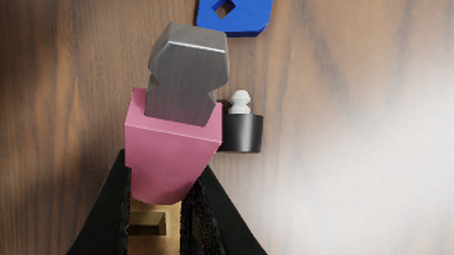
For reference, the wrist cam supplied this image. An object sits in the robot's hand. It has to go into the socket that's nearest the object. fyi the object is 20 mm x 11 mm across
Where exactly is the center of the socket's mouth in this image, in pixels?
[145, 223]

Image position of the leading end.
[154, 190]

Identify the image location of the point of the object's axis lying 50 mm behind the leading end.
[183, 85]

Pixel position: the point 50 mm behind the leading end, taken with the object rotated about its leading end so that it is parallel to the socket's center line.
[188, 77]

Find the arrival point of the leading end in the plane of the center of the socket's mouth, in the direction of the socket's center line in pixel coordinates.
[146, 216]

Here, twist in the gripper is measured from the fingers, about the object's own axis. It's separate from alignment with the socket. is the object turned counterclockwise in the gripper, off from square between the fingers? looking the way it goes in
no

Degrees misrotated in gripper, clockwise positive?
+8°

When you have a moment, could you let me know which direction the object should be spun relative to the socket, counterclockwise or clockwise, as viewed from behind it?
Counterclockwise

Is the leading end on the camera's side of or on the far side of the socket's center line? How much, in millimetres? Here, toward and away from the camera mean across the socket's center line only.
Far side, 3.6 mm

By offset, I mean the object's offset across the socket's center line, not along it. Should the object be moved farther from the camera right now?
No

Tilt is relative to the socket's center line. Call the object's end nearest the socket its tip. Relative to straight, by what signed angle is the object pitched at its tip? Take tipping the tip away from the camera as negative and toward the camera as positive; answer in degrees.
-3°

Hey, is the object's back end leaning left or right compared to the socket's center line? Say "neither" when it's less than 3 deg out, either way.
neither
